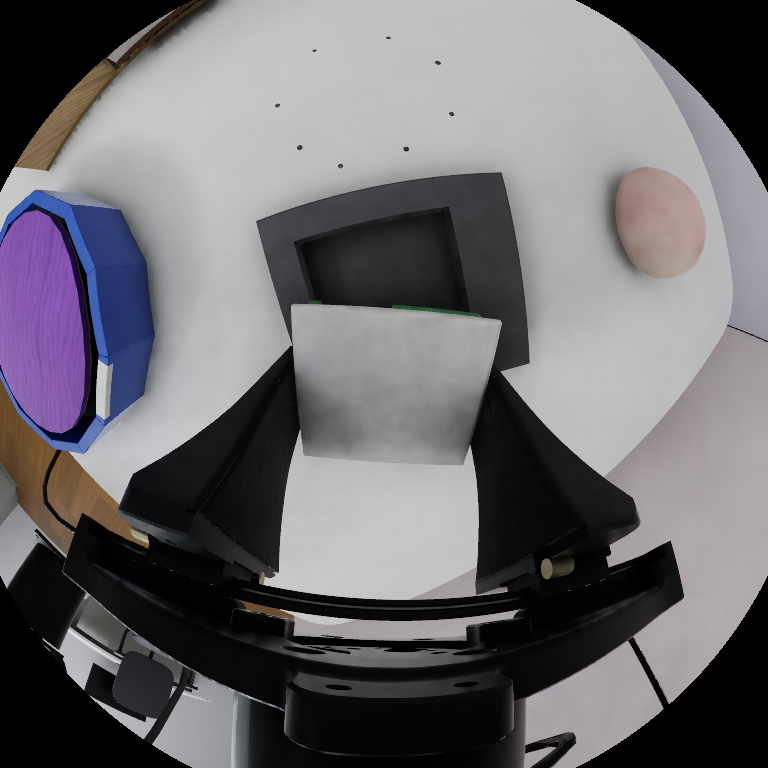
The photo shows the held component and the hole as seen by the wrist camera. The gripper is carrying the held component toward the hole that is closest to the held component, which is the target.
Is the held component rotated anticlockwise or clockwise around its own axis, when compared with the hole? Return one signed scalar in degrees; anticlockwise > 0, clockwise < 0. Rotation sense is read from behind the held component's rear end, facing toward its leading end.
-17
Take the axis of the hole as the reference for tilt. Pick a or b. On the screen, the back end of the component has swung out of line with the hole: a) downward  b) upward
a
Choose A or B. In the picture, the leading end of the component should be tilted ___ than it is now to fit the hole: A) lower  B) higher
A
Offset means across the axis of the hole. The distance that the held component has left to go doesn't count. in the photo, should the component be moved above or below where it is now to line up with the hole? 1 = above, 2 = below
1
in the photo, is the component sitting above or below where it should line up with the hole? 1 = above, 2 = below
2
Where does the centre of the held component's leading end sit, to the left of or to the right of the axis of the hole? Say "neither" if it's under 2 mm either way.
neither
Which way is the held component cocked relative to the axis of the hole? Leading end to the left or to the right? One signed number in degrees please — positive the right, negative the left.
6
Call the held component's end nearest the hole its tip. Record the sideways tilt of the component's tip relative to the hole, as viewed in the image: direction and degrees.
Right, 6°
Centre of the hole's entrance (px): (387, 280)
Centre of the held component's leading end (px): (390, 366)
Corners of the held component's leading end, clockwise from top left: (310, 300), (478, 313), (455, 422), (315, 412)
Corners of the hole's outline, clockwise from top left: (293, 241), (448, 206), (471, 323), (328, 359)
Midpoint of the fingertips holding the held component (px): (390, 369)
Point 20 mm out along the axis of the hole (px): (394, 283)
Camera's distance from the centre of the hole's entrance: 11.1 cm
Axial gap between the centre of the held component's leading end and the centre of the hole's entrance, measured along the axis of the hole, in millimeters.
Unclear from nearly end-on: about 6 to 18 mm. A look from the side would settle it.
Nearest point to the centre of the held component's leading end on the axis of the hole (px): (389, 282)
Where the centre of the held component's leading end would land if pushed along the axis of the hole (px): (387, 359)
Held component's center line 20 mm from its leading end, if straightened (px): (397, 388)
